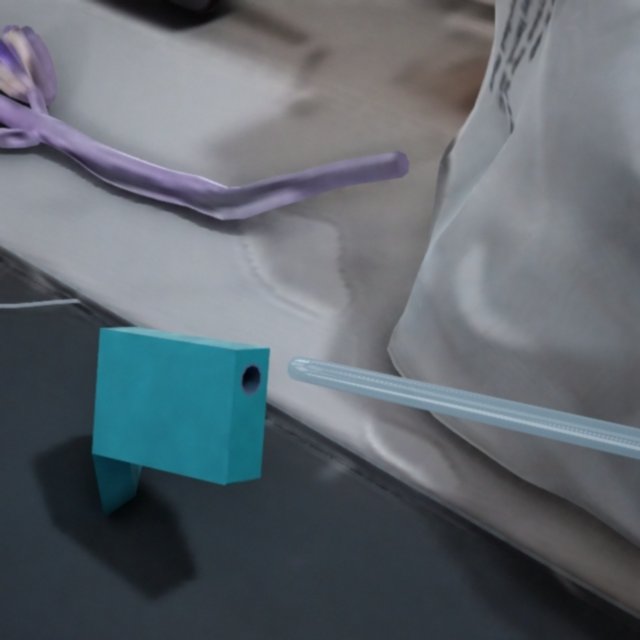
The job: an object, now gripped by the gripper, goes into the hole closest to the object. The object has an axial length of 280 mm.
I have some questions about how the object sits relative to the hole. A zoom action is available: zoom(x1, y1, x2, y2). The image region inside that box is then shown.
zoom(210, 280, 380, 450)
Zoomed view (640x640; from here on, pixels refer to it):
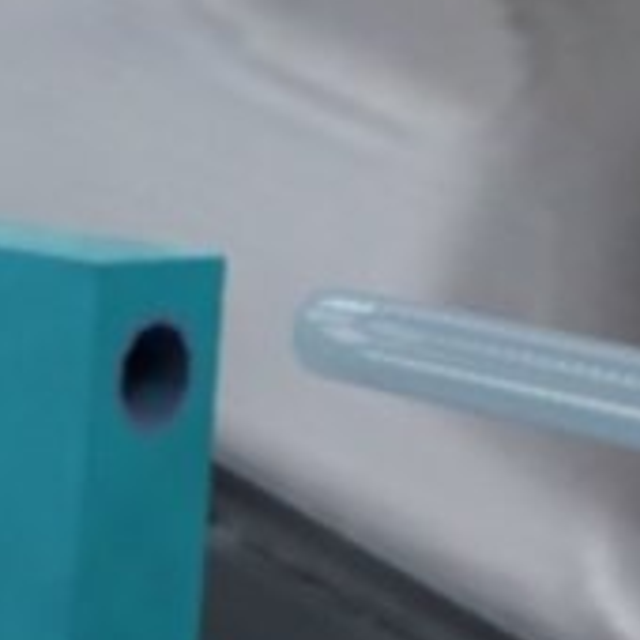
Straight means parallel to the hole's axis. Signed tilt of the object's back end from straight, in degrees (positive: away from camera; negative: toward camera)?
-2°
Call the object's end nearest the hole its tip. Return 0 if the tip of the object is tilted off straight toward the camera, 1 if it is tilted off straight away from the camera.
1
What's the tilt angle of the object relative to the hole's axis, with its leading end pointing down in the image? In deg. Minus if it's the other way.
-2
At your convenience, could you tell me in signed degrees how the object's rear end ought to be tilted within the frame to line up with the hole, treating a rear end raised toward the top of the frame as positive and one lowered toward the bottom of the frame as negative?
+2°
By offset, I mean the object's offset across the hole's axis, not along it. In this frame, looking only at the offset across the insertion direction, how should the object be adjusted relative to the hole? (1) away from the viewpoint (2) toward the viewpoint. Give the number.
1
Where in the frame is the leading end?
(301, 324)
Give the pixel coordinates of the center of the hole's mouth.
(155, 374)
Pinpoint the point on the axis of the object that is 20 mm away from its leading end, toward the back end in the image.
(515, 372)
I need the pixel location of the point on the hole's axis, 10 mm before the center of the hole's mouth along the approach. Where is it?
(260, 393)
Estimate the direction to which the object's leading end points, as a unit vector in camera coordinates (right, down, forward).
[-0.77, -0.15, 0.62]
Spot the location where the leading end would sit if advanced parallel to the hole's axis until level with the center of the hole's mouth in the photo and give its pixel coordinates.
(149, 300)
